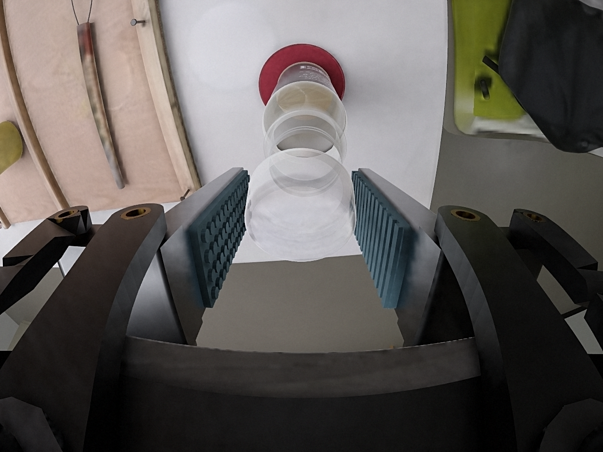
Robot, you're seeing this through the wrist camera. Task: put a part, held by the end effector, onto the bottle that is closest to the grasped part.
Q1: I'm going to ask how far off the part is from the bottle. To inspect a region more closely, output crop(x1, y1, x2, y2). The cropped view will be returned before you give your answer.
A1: crop(240, 130, 400, 290)
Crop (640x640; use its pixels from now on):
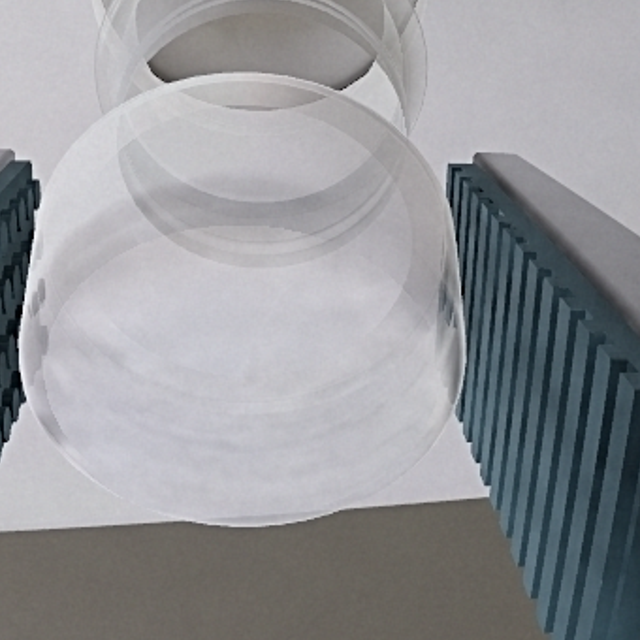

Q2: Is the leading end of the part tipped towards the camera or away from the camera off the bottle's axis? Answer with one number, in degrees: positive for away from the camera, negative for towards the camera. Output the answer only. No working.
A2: -3

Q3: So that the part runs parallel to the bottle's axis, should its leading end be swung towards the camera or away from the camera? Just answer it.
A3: away

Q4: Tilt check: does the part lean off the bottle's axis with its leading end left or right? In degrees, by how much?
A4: 0 degrees

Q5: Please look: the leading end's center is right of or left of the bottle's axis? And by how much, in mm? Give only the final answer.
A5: left, 1.8 mm

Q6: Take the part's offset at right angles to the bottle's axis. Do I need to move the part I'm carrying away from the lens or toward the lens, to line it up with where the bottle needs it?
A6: I need to move it toward the lens.

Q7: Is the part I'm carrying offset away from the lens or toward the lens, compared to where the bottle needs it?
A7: It's offset away from the lens.

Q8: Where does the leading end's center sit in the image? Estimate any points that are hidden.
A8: (244, 252)

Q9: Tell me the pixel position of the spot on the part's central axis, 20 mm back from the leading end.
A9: (241, 387)

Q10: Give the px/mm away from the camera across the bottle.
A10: 7.9

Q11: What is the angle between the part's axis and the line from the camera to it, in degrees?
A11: 36 degrees

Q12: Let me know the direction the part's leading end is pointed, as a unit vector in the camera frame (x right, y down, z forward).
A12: [0.01, -0.68, 0.73]

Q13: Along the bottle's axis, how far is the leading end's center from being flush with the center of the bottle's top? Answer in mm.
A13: 17.5 mm

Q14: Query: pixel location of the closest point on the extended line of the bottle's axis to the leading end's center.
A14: (262, 215)

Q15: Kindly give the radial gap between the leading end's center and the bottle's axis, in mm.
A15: 4.8 mm
